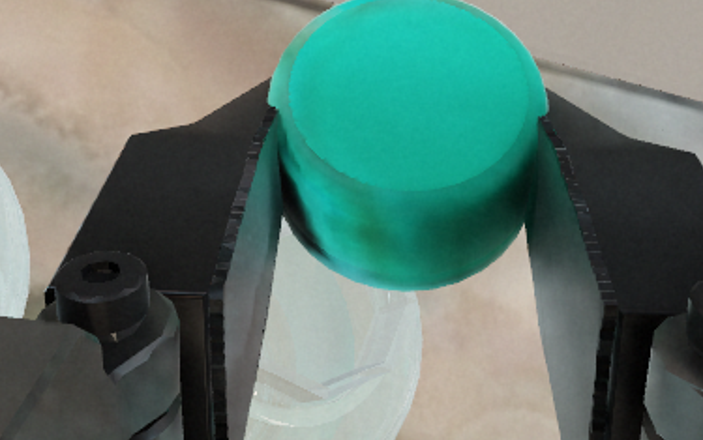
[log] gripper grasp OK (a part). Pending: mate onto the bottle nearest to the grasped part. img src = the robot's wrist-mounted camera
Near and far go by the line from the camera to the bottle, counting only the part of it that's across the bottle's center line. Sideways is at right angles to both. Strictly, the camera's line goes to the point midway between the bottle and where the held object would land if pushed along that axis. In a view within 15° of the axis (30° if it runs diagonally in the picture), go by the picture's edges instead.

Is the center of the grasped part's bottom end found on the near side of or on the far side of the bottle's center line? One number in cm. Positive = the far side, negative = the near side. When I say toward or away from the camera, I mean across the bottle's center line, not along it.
0.94

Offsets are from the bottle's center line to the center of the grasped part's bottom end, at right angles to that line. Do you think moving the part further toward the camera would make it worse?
No

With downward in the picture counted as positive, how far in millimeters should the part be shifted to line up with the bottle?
+8.5 mm

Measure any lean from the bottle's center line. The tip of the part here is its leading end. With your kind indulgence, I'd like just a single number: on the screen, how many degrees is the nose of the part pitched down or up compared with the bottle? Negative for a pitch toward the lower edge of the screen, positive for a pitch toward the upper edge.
-24°

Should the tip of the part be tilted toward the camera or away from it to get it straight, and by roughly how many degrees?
Toward the camera, 6°

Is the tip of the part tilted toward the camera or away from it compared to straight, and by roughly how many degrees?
Away from the camera, 6°
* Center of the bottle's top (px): (327,296)
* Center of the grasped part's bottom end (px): (403,174)
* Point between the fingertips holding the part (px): (404,95)
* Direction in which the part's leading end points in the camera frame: [0.03, 0.64, 0.77]
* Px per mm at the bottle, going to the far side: 7.3
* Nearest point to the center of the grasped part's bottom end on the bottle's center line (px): (375,274)
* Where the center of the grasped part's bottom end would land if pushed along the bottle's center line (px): (353,207)
